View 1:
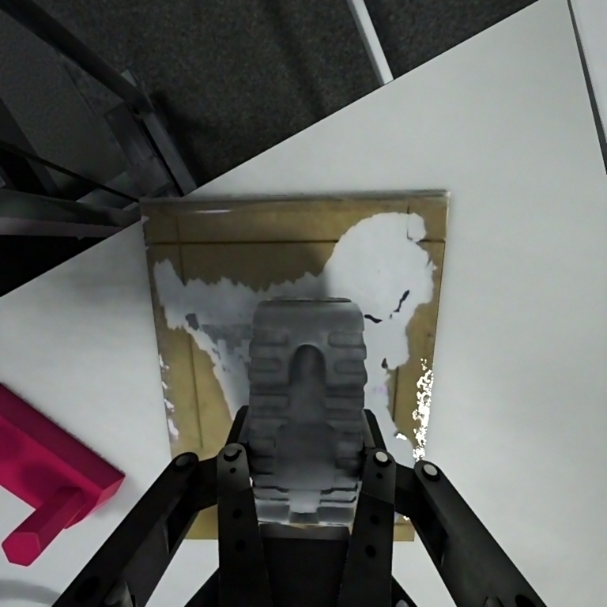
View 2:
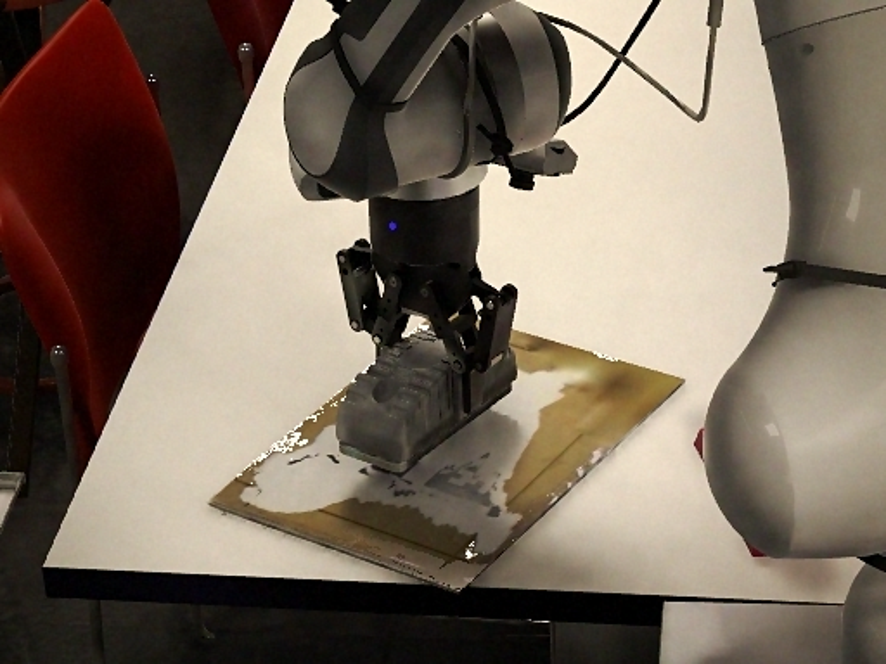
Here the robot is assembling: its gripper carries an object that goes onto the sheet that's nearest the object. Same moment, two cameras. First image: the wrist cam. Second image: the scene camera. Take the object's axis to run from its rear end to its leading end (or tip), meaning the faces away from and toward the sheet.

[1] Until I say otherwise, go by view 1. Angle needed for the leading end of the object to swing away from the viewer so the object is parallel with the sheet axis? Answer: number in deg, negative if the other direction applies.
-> 4

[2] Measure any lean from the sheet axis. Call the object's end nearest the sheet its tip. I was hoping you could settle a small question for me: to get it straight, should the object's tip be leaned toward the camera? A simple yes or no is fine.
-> No

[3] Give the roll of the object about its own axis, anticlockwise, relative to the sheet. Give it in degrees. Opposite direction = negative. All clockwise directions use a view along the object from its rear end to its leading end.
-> -1

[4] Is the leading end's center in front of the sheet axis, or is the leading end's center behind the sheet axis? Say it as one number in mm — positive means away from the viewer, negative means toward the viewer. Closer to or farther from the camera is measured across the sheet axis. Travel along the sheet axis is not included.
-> -13.1

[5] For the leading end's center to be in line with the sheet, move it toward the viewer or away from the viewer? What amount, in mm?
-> 13.1 mm away
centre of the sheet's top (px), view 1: (294, 394)
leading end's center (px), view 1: (307, 394)
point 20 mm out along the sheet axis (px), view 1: (292, 410)
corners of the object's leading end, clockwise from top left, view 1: (265, 295), (354, 297), (341, 474), (269, 471)
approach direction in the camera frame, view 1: [0.02, -0.20, 0.98]
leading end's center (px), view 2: (427, 420)
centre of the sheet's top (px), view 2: (451, 438)
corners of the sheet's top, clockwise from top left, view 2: (203, 502), (442, 305), (686, 379), (461, 594)
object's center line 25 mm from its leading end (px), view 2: (426, 389)
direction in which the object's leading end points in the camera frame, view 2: [0.02, 0.88, 0.48]
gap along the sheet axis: 19.5 mm
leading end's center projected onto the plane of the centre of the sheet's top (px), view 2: (428, 443)
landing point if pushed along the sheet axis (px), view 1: (307, 380)
